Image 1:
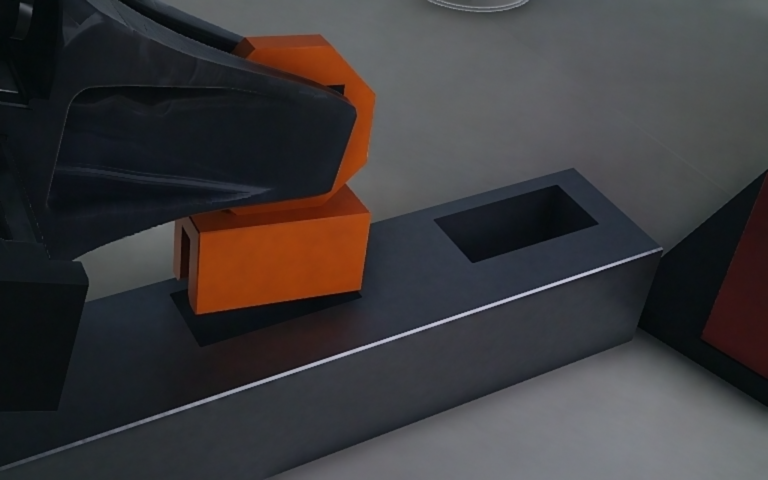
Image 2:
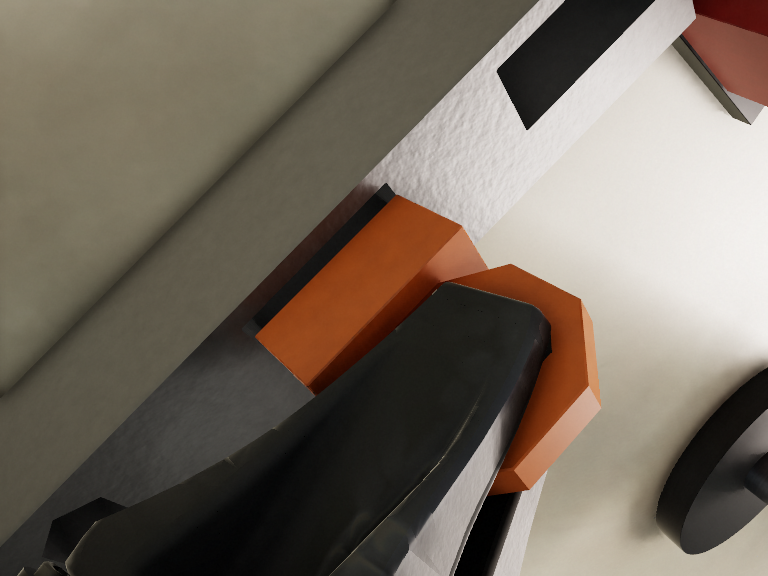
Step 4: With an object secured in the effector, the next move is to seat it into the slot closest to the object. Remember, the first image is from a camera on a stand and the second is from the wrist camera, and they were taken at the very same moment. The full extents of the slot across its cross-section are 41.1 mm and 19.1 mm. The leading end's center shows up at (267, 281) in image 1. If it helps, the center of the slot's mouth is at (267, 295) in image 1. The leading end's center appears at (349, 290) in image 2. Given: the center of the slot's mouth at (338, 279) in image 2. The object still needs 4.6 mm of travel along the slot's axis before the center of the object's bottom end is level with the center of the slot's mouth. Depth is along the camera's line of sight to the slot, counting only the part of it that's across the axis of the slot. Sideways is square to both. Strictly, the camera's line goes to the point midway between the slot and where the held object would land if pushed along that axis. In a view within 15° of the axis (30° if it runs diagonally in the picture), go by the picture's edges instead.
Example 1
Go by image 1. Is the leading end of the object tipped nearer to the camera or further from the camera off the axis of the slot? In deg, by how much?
Nearer, 9 degrees
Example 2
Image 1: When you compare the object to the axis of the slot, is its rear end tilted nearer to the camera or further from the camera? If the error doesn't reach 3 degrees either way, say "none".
Further
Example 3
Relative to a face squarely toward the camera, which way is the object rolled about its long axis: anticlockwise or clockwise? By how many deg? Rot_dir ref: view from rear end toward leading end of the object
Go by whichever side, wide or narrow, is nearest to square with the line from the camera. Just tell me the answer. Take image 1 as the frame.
Anticlockwise, 23 degrees
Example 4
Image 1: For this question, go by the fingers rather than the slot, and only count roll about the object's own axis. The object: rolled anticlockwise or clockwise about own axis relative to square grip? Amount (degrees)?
0 degrees
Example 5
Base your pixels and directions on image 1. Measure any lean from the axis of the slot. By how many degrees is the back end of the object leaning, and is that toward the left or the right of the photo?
2°, toward the right.
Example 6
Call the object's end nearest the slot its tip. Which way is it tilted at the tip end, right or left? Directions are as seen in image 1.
left
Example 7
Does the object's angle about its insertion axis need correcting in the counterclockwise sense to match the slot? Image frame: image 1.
Yes.
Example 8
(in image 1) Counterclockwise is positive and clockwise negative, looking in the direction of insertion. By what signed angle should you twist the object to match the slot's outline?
+5°
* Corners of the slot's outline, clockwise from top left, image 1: (169, 293), (326, 249), (362, 297), (200, 347)
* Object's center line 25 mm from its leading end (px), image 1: (275, 187)
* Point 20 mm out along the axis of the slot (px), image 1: (269, 230)
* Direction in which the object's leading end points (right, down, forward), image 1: [-0.13, 0.85, 0.51]
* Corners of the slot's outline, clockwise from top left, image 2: (386, 182), (426, 233), (293, 369), (240, 329)
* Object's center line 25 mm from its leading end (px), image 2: (422, 341)
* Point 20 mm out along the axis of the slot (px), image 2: (391, 331)
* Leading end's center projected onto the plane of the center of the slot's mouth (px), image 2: (338, 279)
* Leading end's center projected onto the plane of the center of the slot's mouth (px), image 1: (266, 295)
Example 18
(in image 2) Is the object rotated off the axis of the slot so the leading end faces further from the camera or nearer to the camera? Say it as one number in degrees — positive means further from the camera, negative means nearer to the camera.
7
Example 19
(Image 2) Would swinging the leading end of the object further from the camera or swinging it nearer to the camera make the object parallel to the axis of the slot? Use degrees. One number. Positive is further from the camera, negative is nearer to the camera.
-7
